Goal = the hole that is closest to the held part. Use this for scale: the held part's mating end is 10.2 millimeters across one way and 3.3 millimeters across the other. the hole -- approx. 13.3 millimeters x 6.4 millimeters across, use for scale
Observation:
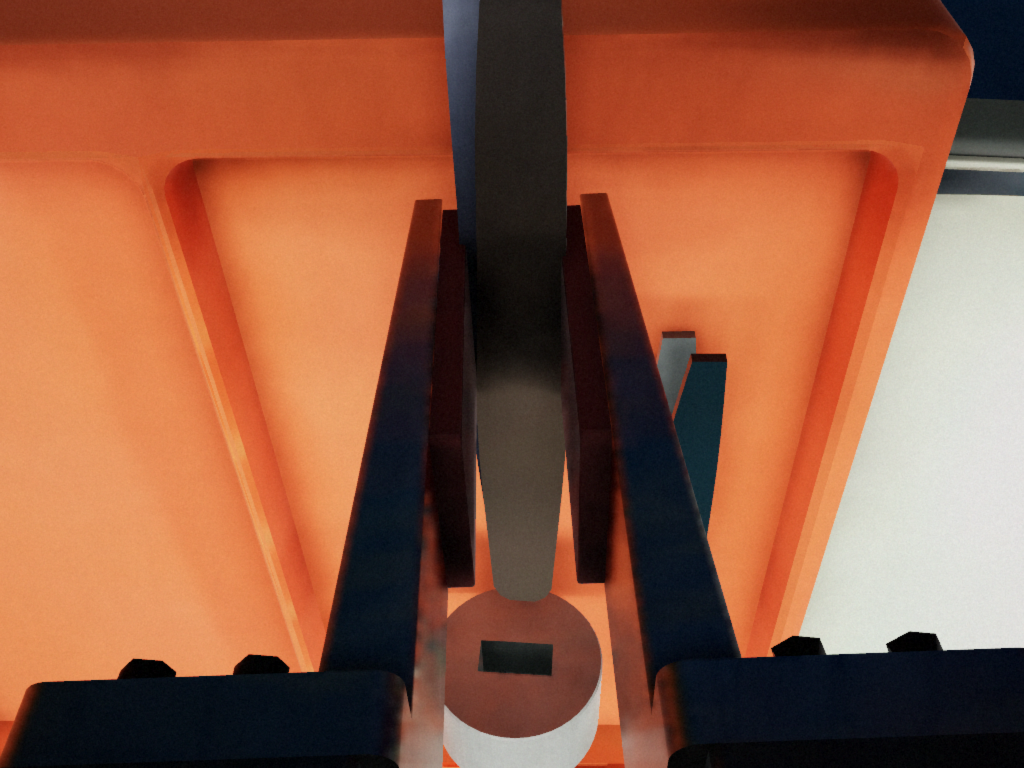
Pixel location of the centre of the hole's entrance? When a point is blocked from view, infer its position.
(515,657)
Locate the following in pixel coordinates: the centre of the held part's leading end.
(523,592)
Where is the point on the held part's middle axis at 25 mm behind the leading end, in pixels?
(520,501)
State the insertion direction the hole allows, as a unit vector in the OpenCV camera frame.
[0.02, 0.73, 0.69]
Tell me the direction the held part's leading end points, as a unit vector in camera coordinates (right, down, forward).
[0.03, 0.71, 0.71]
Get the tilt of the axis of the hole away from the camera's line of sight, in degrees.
31
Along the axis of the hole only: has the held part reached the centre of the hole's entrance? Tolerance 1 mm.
no
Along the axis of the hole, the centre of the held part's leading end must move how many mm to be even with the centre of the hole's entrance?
18 mm
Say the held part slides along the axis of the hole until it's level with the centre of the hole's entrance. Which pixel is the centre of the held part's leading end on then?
(524,649)
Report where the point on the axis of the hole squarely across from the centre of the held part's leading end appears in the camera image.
(513,600)
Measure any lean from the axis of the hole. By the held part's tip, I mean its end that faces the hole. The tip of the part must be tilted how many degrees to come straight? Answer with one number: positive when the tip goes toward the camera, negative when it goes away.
+2°
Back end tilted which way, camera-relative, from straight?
Toward the camera.
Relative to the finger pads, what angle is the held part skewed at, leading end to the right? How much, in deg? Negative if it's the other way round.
0
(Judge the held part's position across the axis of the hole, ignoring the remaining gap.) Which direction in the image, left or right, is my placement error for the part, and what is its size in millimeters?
Right, 2 mm
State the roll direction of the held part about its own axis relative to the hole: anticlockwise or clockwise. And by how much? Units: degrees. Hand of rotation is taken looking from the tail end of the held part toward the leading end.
0°
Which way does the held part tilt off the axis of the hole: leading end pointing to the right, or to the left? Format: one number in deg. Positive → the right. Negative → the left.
0
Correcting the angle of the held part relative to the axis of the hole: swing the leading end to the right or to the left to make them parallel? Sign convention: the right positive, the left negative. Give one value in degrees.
0
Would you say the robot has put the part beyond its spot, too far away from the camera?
Yes
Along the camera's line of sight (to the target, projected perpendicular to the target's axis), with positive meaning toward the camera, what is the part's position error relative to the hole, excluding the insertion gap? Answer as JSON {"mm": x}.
{"mm": -2}
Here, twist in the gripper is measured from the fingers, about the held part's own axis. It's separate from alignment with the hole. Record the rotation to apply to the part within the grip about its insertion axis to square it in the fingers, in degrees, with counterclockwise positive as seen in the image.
+6°
